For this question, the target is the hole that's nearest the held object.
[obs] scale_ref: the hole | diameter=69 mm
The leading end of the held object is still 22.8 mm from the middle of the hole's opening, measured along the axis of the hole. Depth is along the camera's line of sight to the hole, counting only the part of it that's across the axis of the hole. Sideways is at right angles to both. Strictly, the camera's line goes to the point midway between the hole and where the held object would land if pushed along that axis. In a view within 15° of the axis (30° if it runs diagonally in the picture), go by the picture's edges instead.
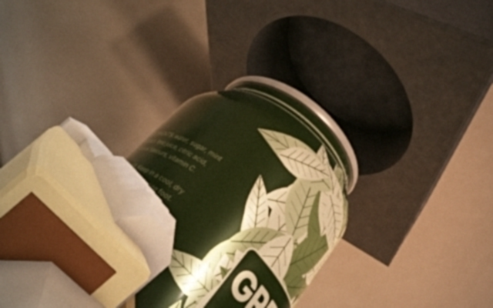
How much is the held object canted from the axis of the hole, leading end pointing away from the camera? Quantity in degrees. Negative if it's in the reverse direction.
-5
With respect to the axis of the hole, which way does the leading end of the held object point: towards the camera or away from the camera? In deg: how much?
5 degrees towards
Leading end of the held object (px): (287,140)
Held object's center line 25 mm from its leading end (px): (243,191)
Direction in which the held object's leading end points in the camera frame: [0.60, -0.67, 0.44]
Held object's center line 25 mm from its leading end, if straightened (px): (243,187)
